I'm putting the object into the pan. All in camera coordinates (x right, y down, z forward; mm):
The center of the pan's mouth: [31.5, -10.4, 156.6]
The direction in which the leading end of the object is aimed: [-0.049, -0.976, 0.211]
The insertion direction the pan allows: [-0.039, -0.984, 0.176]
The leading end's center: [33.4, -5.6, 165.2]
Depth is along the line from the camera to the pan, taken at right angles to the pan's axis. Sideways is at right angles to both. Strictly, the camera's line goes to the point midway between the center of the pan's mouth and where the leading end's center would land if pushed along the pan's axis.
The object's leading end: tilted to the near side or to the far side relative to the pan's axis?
Far side
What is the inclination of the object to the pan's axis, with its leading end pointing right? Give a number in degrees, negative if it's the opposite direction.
-1
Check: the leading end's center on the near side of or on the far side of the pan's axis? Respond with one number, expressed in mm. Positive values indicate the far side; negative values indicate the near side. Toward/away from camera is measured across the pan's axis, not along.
9.5
